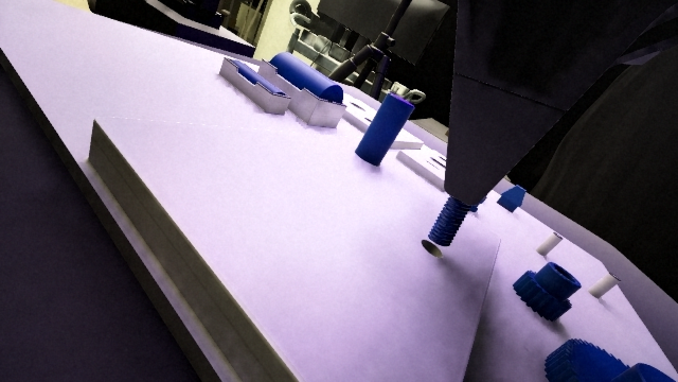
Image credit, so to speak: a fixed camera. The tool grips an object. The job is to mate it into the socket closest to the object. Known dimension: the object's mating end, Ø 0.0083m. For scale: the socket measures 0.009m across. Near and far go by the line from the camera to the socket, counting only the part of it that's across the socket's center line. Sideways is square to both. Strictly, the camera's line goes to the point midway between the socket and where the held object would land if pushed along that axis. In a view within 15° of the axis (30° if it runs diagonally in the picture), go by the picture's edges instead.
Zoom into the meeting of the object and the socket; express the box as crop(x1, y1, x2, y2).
crop(390, 190, 500, 300)
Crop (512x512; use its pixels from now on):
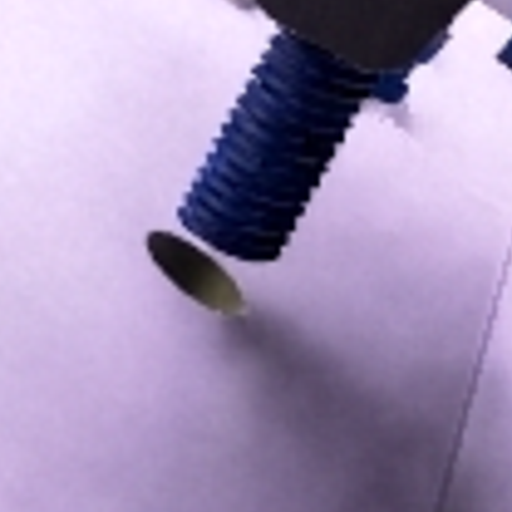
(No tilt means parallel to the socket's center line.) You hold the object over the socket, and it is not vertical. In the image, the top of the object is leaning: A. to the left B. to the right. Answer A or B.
A
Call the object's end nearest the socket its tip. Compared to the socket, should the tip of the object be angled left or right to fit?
Left.
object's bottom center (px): (226, 235)
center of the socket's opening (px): (196, 271)
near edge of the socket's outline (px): (182, 288)
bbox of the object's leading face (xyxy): [176, 205, 277, 267]
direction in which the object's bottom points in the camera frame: [-0.34, 0.88, 0.33]
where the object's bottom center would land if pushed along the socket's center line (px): (197, 270)
